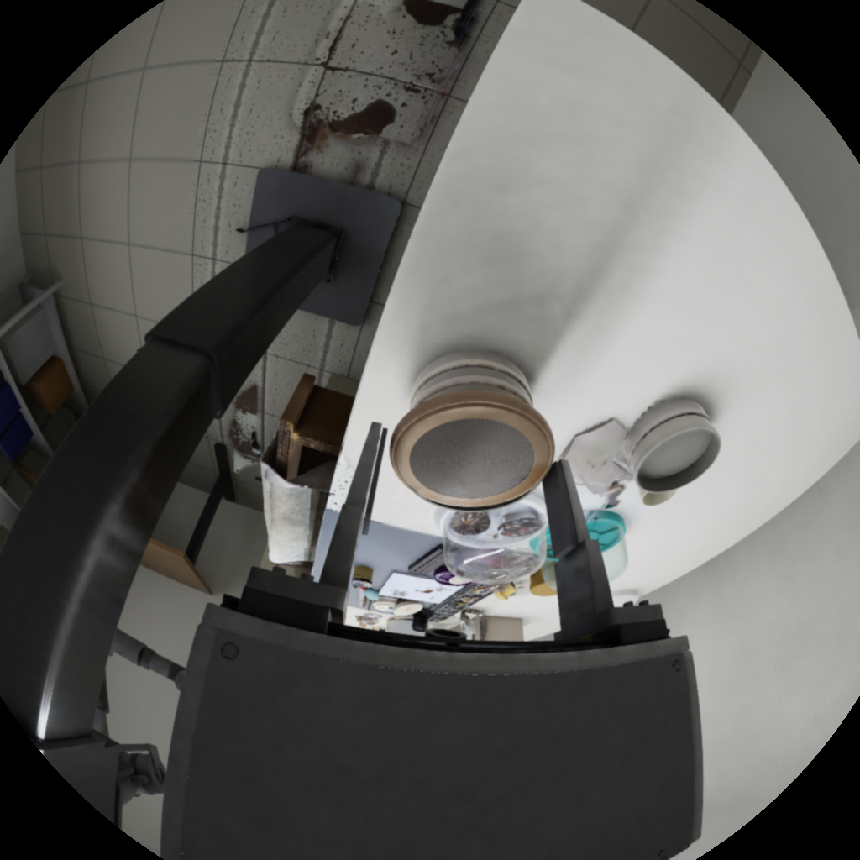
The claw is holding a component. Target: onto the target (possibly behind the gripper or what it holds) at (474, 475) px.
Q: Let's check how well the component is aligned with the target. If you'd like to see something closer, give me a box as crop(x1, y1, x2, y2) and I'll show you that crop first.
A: crop(320, 330, 590, 600)
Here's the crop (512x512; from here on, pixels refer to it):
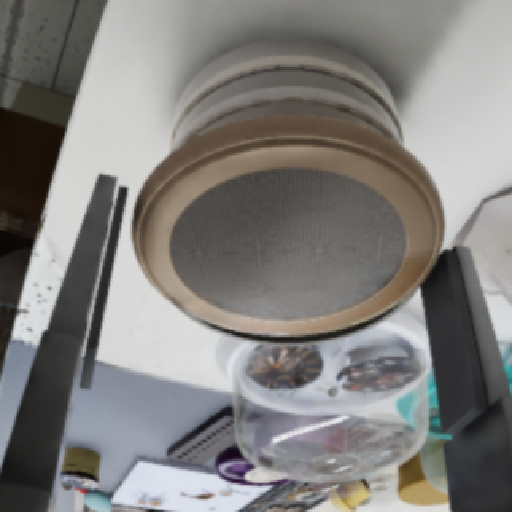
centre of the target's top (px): (292, 275)
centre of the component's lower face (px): (288, 236)
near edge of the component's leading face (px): (283, 113)
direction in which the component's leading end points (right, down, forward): [0.05, -0.71, 0.70]
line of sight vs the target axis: 53°
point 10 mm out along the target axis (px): (292, 309)
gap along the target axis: 1 mm
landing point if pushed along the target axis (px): (288, 233)

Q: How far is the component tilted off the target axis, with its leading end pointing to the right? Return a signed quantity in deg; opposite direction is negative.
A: 0

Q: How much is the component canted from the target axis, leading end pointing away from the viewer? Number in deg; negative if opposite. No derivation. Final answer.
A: 0

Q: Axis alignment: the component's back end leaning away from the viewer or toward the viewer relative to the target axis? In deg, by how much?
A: 0°

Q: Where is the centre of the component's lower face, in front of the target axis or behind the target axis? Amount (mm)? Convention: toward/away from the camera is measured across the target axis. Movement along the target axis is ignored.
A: in front, 16 mm

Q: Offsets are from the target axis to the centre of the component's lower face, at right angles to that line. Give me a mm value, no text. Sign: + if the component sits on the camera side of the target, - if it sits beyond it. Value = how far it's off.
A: 16
